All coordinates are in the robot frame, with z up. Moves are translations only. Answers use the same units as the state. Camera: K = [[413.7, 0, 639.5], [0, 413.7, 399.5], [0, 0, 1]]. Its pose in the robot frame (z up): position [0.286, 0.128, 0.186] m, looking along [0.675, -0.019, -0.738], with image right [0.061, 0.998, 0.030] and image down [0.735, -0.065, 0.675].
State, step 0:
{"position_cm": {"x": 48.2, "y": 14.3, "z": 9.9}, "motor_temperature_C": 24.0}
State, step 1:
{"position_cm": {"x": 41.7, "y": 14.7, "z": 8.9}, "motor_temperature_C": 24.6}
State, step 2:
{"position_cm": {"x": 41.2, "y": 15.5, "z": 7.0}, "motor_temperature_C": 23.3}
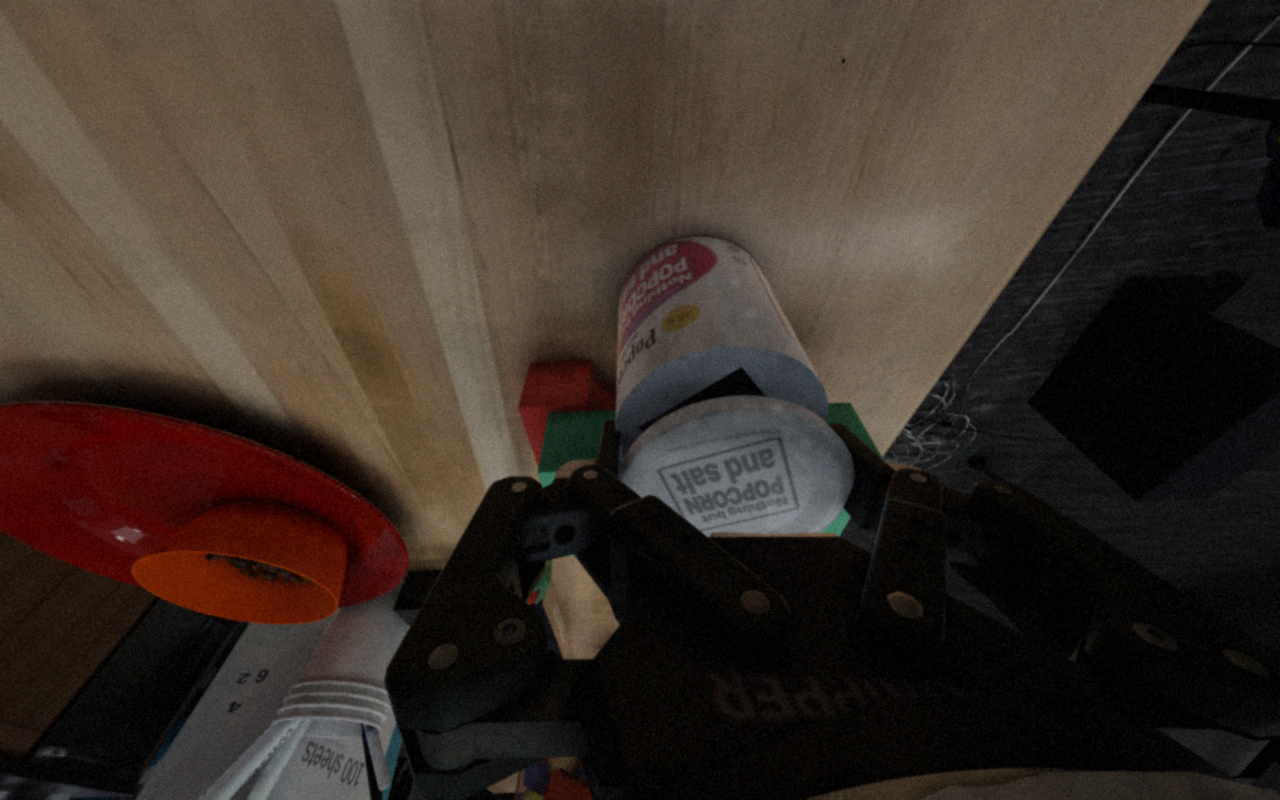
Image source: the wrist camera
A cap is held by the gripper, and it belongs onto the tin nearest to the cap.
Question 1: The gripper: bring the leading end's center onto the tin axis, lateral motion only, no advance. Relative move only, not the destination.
{"x": -1.3, "y": -0.2, "z": 0.0}
